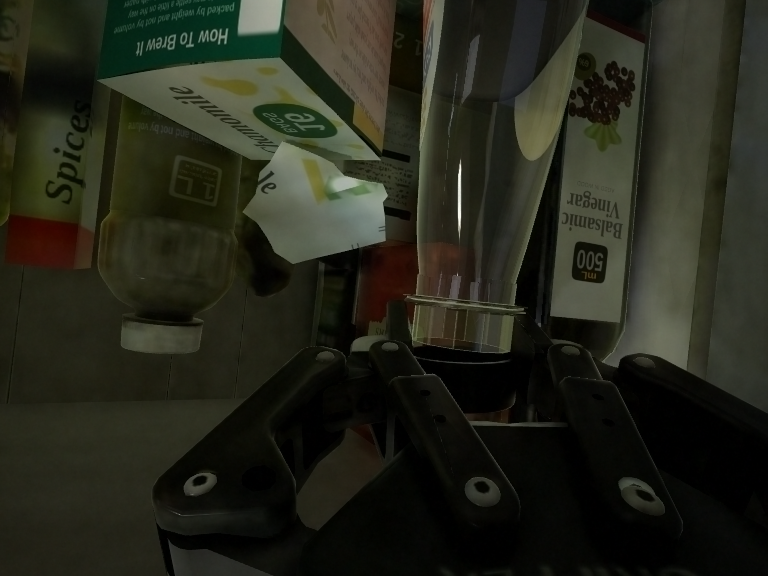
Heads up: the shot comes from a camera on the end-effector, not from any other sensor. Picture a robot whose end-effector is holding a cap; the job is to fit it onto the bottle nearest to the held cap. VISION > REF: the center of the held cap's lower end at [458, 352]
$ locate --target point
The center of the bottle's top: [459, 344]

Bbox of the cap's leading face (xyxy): [401, 344, 518, 363]
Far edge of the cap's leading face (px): [459, 344]
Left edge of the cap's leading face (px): [401, 349]
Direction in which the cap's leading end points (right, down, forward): [0.03, -1.00, -0.01]
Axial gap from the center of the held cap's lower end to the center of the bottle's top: 3.0 mm
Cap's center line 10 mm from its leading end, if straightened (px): [455, 380]
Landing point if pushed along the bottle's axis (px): [459, 344]

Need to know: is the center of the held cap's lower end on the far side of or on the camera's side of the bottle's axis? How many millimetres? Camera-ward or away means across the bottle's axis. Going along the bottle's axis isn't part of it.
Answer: Hard to tell from this view: probably between 9.0 mm to the camera's side and 6.0 mm to the far side. I'd look again from closer, or from another side.

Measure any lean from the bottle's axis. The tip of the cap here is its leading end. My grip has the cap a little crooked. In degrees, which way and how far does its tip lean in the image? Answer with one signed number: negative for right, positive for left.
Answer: 5°

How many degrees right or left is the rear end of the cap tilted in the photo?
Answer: 5° right.

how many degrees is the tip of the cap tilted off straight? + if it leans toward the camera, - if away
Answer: +2°

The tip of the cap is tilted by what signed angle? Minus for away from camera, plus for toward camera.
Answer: +2°
